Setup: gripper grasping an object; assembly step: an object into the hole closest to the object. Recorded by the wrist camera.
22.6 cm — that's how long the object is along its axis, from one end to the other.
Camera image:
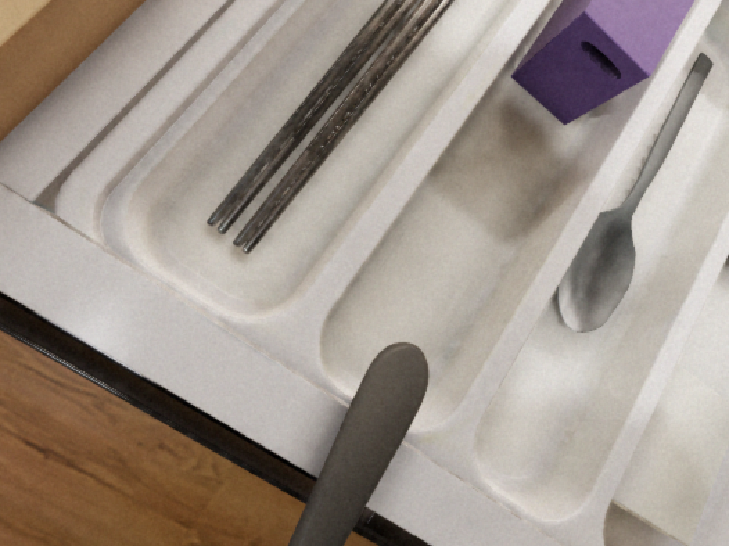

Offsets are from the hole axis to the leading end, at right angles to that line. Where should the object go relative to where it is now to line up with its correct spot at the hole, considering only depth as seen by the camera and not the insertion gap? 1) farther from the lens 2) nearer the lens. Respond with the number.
1
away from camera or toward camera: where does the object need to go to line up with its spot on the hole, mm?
away from camera, 3.7 mm
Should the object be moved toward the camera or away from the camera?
away from the camera
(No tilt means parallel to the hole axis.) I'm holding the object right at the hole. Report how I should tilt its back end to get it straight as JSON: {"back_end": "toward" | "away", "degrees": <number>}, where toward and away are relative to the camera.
{"back_end": "away", "degrees": 12}
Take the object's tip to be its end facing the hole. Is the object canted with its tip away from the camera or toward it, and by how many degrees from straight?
Tip away from the camera, 12°
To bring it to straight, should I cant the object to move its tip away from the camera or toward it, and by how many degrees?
Tip toward the camera, 12°
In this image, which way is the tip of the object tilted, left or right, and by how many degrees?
Left, 5 degrees
